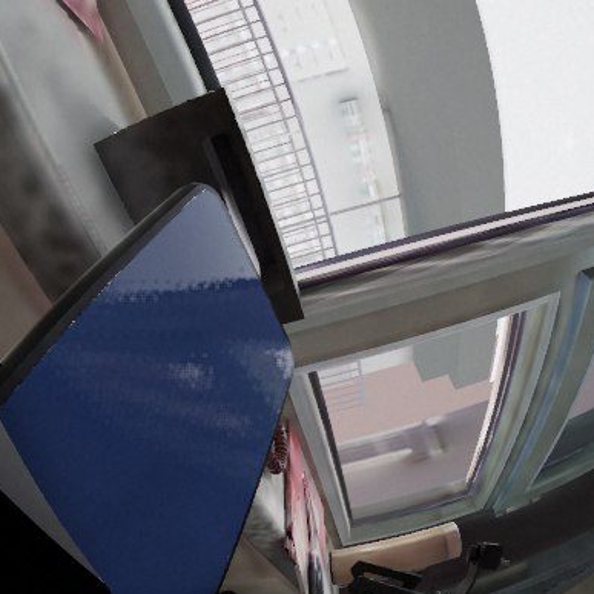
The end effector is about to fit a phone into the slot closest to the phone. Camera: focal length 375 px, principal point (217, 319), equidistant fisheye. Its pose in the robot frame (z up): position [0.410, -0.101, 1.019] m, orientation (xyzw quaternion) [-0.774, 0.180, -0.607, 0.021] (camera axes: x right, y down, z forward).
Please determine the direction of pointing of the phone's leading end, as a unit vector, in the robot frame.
[0.89, 0.35, 0.29]
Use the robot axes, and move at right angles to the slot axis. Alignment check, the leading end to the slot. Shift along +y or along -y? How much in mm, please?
3.4 mm +y
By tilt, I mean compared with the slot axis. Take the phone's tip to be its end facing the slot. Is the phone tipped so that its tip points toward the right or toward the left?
Its tip points toward the right.
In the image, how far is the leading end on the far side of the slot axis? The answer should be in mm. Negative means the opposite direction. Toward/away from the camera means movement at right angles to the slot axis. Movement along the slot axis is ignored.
3.6
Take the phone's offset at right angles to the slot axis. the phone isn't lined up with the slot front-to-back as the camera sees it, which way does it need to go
forward, toward the camera
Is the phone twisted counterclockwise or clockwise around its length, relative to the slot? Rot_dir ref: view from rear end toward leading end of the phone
counterclockwise
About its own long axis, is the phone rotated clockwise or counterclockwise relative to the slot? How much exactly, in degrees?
6° counterclockwise
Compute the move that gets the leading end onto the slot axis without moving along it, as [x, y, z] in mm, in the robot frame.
[-1.5, 3.4, 0.5]
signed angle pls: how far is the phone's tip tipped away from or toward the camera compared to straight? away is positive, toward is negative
-3°
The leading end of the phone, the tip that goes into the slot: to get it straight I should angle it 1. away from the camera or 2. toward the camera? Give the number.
1
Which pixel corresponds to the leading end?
(250, 278)
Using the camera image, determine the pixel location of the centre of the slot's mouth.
(247, 219)
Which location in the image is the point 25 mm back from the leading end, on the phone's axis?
(225, 328)
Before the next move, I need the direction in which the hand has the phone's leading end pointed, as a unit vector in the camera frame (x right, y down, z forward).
[0.34, -0.62, 0.70]
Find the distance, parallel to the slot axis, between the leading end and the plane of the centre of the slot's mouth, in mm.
42.5 mm
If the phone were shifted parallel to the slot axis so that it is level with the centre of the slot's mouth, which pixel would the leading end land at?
(248, 227)
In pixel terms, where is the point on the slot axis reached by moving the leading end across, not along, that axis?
(248, 269)
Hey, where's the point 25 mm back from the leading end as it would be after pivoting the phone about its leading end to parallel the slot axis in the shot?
(251, 326)
